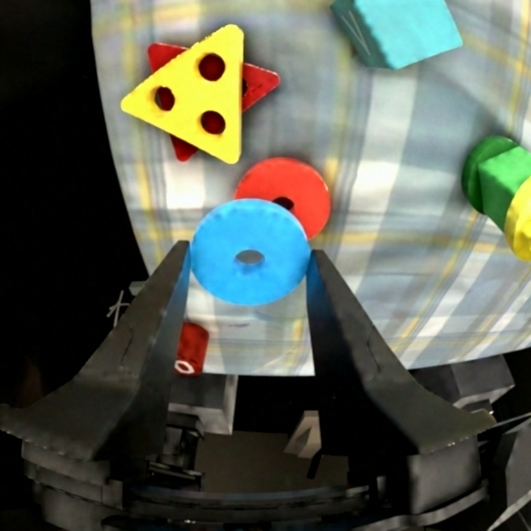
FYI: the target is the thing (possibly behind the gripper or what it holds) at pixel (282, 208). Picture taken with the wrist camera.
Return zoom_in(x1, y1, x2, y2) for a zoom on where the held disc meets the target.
zoom_in(140, 100, 380, 340)
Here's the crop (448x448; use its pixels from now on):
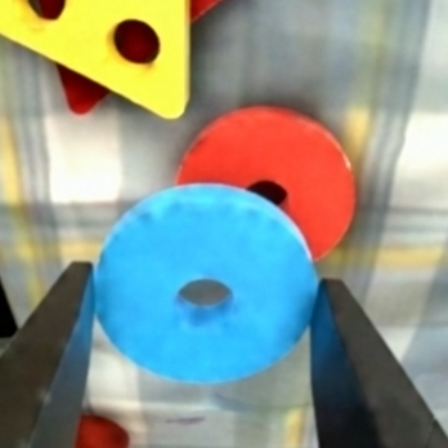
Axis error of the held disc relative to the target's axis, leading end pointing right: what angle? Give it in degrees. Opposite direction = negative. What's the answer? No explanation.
-5
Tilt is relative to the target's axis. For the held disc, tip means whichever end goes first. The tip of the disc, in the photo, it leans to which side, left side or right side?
left
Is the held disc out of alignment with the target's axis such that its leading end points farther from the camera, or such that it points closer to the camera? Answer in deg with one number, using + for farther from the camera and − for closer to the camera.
3
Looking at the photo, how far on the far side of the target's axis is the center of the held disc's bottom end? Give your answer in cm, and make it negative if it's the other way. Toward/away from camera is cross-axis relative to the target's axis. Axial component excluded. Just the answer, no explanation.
0.5
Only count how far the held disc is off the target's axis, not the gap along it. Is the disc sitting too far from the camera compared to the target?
Yes
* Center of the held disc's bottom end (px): [204, 281]
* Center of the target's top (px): [265, 202]
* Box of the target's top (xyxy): [175, 115, 355, 274]
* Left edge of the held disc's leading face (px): [98, 280]
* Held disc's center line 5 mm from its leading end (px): [204, 296]
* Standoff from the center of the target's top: 2.7 cm
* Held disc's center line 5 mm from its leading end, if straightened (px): [202, 297]
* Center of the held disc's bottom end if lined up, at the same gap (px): [265, 268]
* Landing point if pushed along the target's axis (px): [214, 214]
